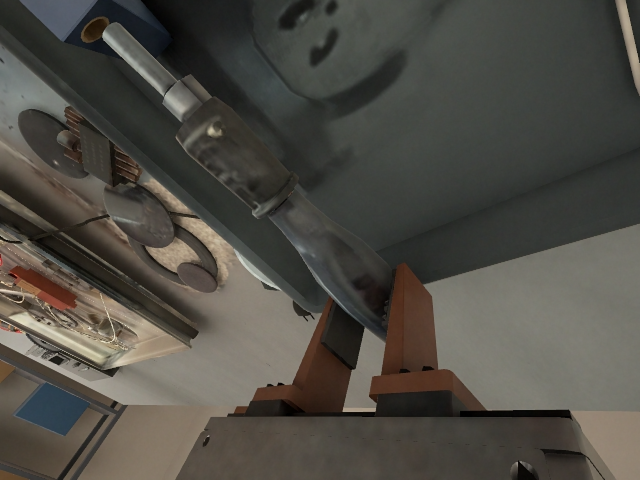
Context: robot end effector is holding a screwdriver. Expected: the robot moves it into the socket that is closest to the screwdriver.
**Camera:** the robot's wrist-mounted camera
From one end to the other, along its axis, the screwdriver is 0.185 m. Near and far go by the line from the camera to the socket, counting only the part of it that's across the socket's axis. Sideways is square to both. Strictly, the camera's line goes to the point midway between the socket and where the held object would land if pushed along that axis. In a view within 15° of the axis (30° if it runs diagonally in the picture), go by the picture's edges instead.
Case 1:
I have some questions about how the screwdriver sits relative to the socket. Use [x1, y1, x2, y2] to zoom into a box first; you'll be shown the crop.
[80, 0, 230, 150]
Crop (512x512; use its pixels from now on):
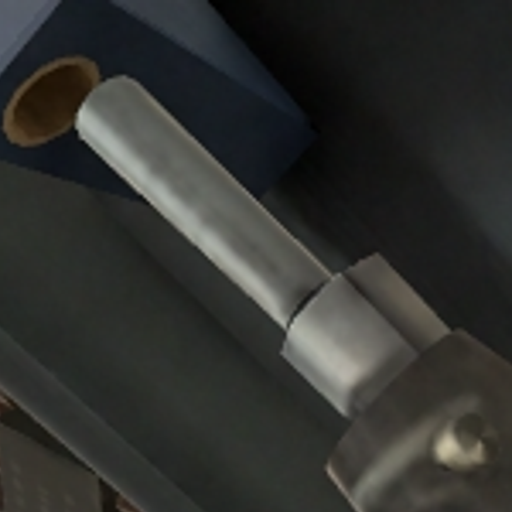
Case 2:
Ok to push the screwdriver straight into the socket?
No. Move the screwdriver 3.4 mm to the left and 4.1 mm further from the camera. Then guide it straight in.
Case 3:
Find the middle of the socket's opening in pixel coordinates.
[52, 102]
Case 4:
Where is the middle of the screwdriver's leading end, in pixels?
[102, 103]
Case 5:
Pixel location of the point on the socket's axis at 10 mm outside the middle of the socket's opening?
[143, 195]
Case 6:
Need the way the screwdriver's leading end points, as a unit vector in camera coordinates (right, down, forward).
[-0.64, -0.66, -0.40]
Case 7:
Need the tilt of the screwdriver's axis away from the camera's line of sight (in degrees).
67
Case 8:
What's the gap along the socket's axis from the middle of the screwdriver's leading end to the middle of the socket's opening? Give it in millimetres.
4.3 mm
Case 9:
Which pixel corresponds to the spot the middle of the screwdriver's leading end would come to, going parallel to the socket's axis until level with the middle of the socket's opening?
[61, 60]
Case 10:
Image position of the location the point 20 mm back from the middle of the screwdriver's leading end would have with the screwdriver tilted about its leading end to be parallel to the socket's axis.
[276, 286]
